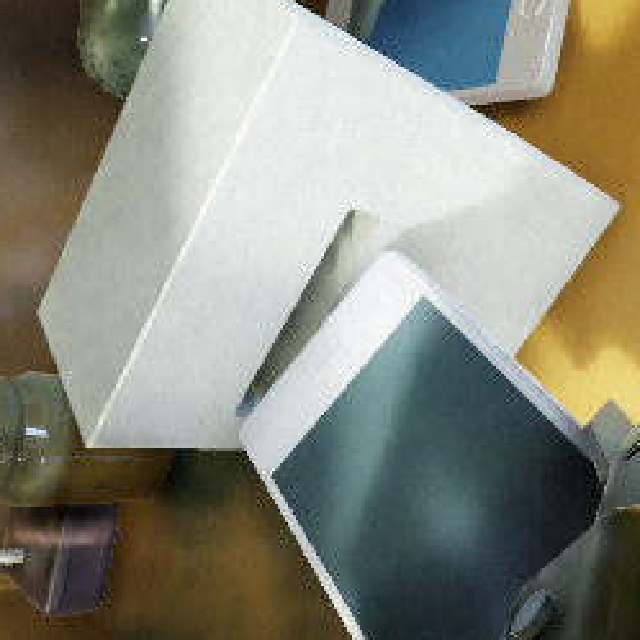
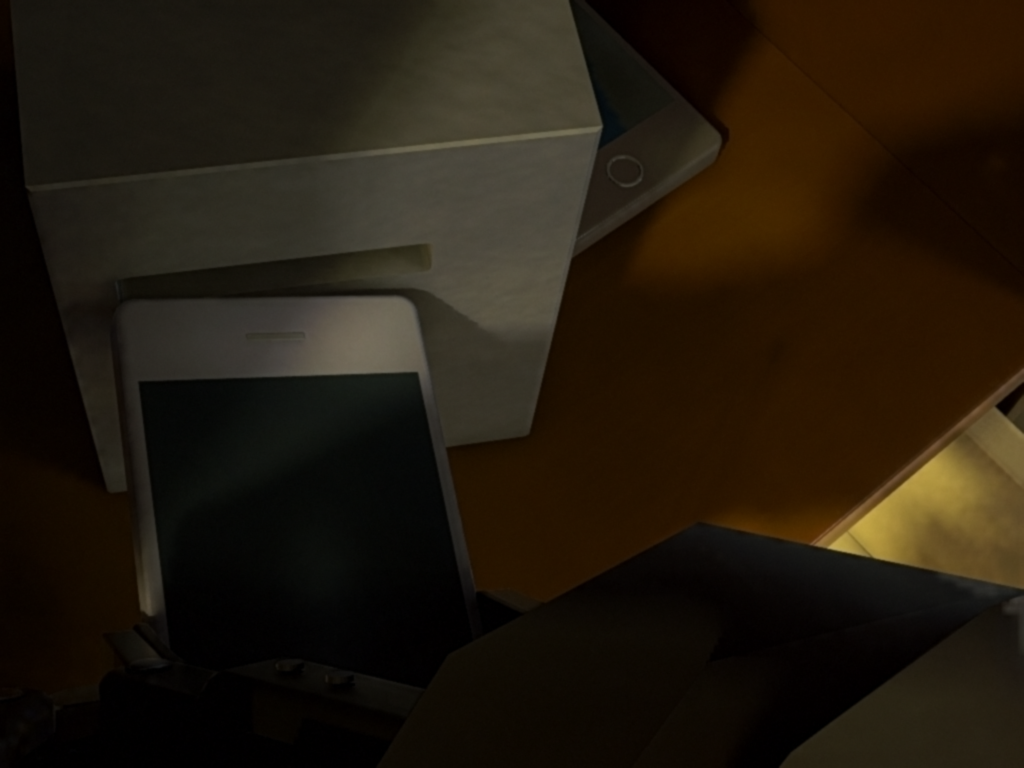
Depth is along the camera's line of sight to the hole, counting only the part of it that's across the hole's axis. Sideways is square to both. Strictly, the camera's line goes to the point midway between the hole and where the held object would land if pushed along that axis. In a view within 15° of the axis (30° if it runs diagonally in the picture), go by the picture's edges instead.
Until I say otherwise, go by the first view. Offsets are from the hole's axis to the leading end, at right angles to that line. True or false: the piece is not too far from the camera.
False

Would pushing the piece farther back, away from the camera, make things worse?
Yes

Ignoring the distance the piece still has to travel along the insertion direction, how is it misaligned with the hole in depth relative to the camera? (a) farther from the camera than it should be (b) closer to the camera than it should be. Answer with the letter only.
a

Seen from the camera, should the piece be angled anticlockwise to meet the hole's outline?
Yes

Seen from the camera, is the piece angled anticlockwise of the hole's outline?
No

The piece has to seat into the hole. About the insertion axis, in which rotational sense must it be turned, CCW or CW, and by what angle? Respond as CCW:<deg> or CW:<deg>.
CCW:13
